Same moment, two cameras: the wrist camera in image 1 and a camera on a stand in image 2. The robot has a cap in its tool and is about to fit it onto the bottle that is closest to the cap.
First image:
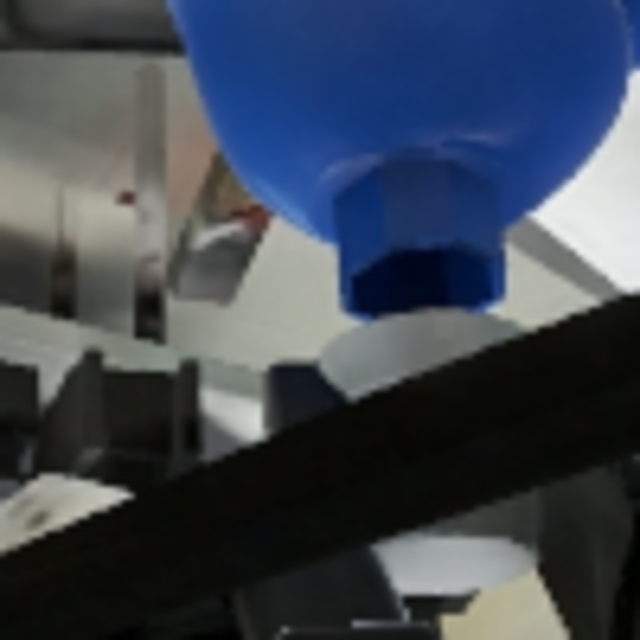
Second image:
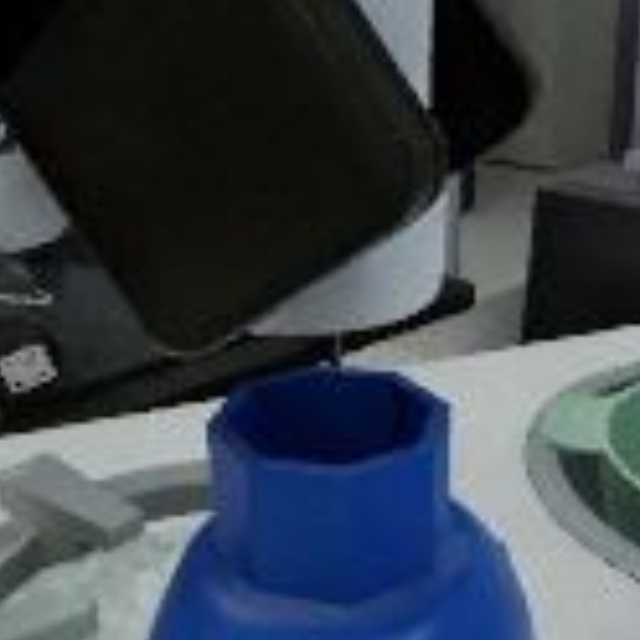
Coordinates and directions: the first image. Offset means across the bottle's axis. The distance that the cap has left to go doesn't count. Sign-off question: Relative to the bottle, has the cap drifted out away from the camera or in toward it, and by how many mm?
In toward the camera, 3.9 mm
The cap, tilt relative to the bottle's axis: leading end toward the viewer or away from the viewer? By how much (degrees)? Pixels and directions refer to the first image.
6.1° toward
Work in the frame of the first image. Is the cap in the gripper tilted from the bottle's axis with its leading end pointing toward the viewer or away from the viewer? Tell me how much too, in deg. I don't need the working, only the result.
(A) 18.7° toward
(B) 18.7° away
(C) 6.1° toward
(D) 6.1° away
C
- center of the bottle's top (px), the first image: x=422, y=288
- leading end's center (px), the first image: x=431, y=360
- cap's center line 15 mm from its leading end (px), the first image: x=441, y=490
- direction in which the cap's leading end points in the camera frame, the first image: [0.00, -0.91, 0.41]
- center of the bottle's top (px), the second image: x=330, y=414
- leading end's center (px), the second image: x=277, y=270
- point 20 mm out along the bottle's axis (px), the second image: x=322, y=172
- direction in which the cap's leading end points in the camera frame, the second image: [-0.06, 0.92, 0.39]
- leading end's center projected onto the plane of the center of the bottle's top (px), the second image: x=284, y=409
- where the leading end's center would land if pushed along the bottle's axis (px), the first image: x=422, y=269
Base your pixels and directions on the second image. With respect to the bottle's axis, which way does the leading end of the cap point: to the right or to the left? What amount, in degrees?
5.7° left
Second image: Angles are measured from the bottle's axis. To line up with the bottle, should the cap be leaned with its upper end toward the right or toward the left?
Its upper end should be leaned toward the left.
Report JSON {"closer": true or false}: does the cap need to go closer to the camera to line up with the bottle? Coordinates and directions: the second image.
{"closer": true}
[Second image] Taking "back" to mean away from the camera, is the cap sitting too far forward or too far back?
too far back
